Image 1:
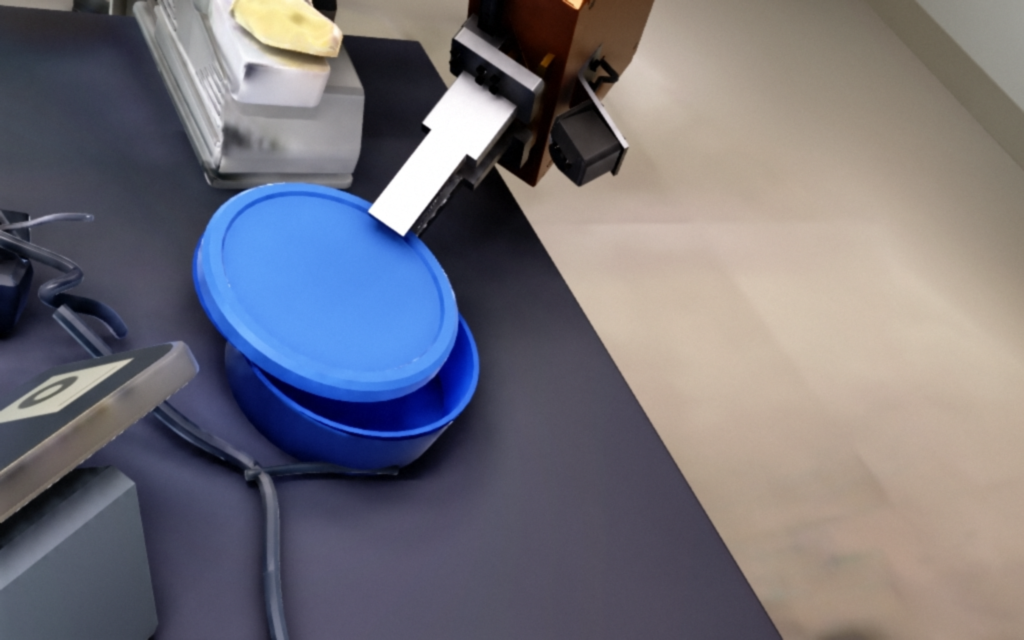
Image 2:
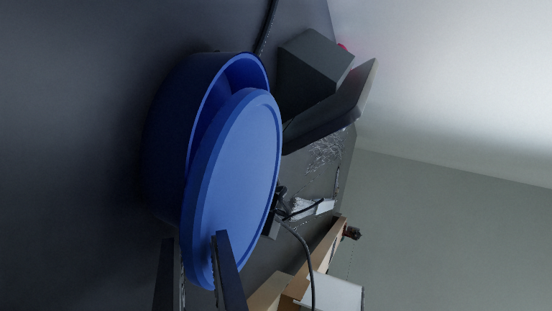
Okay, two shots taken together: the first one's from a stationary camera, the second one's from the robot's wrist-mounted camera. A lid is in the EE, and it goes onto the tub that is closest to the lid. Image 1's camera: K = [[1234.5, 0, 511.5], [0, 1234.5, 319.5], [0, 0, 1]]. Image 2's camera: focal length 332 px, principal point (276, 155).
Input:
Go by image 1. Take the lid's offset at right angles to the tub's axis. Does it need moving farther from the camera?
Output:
No.
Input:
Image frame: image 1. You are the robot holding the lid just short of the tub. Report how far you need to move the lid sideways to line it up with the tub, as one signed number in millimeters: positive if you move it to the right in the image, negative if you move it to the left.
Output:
+15 mm
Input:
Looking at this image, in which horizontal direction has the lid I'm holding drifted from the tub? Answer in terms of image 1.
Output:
To the left.
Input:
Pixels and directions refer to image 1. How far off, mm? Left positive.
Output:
15 mm
